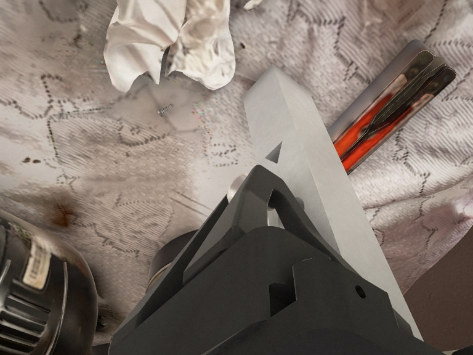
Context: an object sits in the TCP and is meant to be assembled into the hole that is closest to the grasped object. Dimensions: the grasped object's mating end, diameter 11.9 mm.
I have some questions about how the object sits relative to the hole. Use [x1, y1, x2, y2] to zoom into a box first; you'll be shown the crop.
[240, 160, 340, 260]
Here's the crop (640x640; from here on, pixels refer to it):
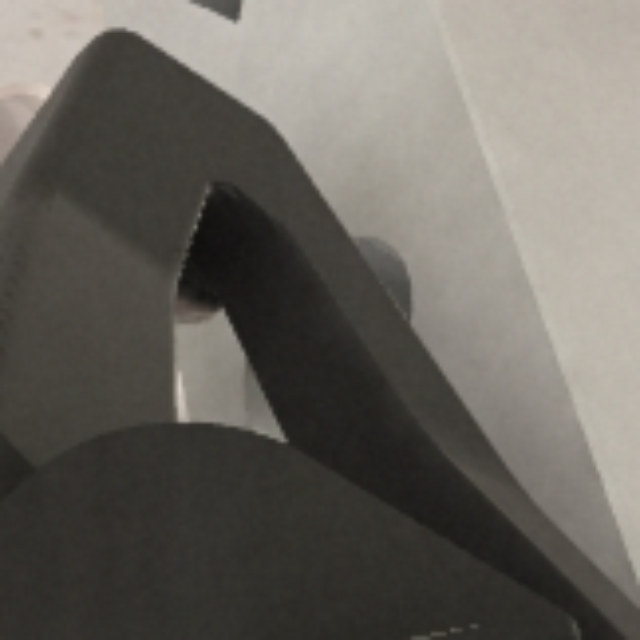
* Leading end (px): (206, 282)
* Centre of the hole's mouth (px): (325, 343)
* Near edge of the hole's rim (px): (391, 379)
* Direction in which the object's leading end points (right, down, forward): [0.73, 0.30, 0.61]
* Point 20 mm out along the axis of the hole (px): (107, 222)
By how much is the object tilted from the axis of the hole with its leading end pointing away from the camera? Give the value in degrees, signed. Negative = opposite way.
9
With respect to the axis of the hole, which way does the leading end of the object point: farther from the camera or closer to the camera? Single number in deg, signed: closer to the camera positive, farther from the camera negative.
-9
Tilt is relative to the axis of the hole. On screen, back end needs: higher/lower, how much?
Higher, 6°
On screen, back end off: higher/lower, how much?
Lower, 6°
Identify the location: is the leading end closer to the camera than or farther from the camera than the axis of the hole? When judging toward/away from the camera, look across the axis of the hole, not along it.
Closer
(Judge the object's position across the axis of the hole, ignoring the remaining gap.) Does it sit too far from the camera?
No.
